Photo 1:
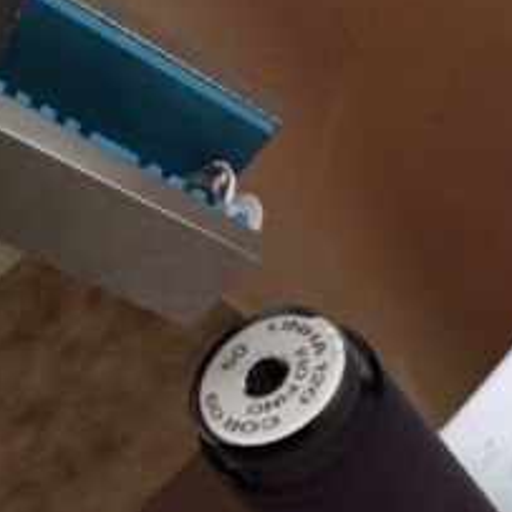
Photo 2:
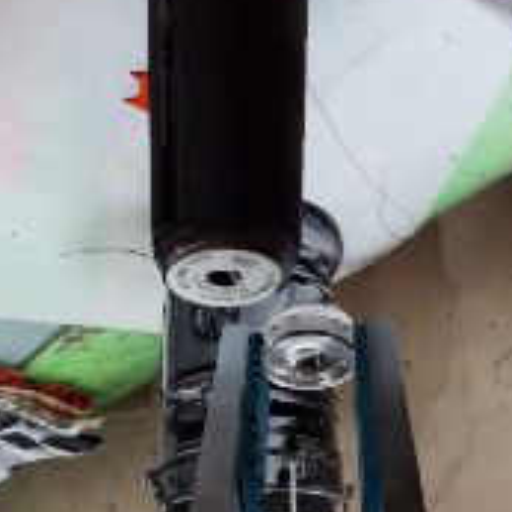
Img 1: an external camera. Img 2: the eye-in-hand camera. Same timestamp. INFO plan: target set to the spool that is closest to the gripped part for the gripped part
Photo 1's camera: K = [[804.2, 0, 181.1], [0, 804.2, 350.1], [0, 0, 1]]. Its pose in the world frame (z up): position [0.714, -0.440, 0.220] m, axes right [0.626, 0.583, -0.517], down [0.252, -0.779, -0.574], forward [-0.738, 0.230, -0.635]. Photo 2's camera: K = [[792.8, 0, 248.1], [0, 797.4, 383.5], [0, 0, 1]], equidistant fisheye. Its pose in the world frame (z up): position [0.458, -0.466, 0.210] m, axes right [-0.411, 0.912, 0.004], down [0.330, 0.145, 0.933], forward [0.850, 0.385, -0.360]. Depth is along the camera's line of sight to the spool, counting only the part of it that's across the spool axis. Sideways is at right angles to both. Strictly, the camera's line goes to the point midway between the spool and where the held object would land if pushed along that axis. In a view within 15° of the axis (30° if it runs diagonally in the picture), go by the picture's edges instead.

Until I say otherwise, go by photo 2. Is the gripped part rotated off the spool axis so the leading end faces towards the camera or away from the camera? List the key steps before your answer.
If it were straight, the gripped part would be seen about 65° from end-on
It's seen about 53° from end-on
Its tail end leans 65 - 53 = 12° towards the camera, so its leading end points away from the camera
Answer: away
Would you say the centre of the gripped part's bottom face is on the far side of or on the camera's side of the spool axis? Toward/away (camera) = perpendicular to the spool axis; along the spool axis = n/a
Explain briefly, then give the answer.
Photo 2: leading end at [307, 328], spool at [226, 277]
Photo 1: leading end at [219, 242], spool at [263, 374]
Let g be the gap along the axis, d the offset away from photo 2's camera, and s the offset to the right in photo 2
s ≈ 19.1 mm
In photo 2 it looks 11.5 mm out along the axis: 0.88 g + 0.48 d - 0.03 s = 11.5
In photo 1 it looks 24.1 mm out along the axis: 0.71 g - 0.47 d + 0.52 s = 24.1
Solving: g = 16.5 mm, d = -5.2 mm
Answer: camera's side
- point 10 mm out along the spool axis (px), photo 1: [238, 342]
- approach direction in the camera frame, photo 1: [0.52, 0.57, 0.63]
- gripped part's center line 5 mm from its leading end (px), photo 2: [308, 346]
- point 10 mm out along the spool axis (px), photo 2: [226, 314]
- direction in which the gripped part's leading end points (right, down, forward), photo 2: [0.02, -0.84, 0.54]
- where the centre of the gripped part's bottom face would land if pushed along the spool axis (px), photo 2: [305, 266]
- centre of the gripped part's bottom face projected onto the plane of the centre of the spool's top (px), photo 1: [259, 297]
